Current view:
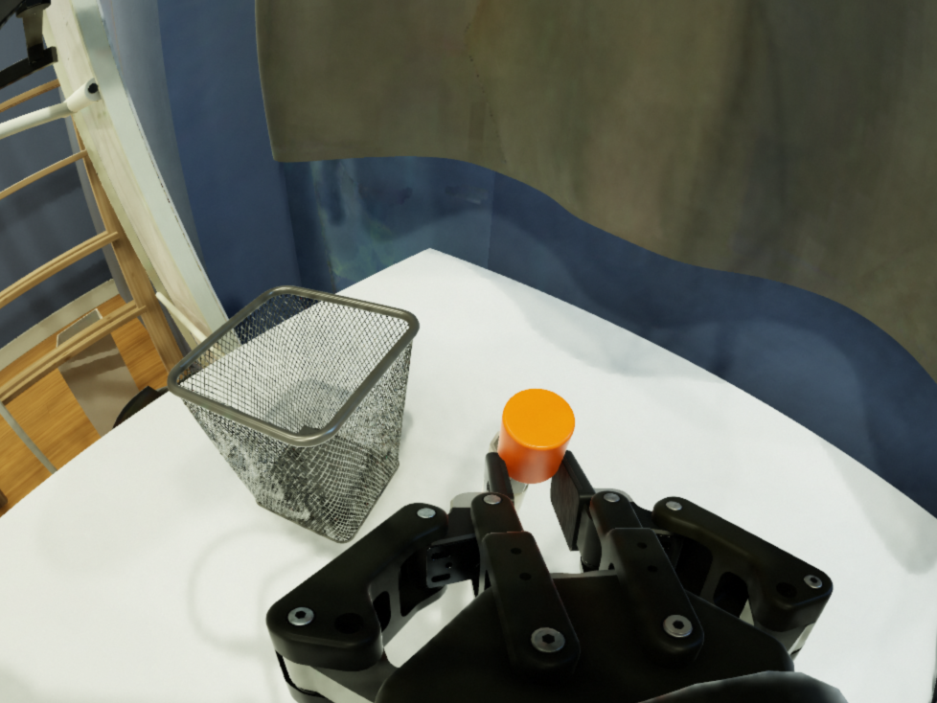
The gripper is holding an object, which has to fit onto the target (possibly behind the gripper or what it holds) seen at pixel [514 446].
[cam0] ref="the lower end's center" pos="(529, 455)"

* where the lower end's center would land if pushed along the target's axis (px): (527, 461)
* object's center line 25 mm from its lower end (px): (538, 419)
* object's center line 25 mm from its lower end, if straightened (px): (541, 408)
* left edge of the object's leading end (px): (497, 448)
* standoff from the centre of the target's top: 3.8 mm

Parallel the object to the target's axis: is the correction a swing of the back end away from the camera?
yes

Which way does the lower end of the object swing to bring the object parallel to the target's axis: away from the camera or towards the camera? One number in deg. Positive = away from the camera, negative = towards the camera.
-11

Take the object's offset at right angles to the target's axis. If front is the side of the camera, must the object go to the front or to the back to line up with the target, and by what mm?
To the back, 6.3 mm.

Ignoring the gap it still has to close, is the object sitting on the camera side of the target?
Yes
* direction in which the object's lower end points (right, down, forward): [0.02, 0.55, 0.83]
